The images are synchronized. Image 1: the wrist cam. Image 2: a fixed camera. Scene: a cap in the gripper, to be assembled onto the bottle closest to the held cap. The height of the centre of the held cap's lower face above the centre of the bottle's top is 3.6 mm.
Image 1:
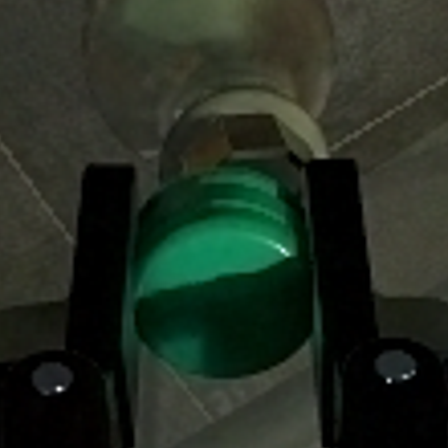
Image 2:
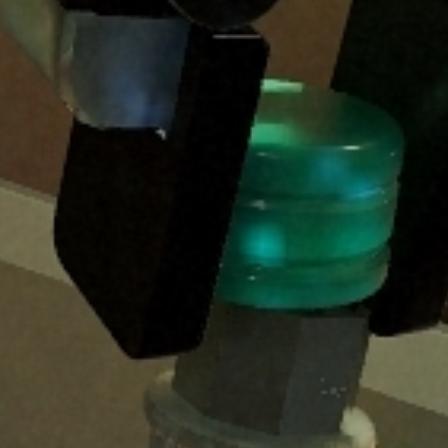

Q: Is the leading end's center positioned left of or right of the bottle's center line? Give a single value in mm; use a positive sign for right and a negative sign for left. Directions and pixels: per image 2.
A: -2.9

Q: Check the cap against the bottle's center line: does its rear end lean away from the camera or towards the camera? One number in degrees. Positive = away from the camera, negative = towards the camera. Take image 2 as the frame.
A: -5

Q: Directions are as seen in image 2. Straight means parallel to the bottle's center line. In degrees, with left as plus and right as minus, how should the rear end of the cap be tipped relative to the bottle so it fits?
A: -4°

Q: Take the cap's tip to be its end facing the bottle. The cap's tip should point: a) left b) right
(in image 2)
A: a

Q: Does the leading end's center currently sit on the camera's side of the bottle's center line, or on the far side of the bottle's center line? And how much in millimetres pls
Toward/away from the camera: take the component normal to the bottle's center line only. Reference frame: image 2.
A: 6.0 mm to the camera's side

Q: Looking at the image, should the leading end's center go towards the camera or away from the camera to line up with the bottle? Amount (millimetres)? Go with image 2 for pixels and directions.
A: 6.0 mm away
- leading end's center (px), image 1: [222, 243]
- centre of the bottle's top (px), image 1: [259, 209]
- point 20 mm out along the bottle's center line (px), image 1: [282, 276]
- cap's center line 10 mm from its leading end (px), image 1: [224, 279]
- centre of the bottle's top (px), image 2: [286, 286]
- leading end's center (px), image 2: [263, 264]
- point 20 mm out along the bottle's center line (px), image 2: [323, 109]
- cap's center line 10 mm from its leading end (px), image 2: [275, 174]
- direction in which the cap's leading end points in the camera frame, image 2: [-0.11, 0.92, 0.37]
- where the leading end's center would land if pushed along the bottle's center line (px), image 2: [256, 296]
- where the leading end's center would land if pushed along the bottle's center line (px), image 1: [219, 232]

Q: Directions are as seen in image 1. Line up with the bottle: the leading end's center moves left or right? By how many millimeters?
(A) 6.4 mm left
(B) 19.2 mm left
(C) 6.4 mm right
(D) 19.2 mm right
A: C

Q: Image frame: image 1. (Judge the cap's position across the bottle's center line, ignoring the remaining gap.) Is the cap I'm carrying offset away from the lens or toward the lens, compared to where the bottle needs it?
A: It's offset away from the lens.
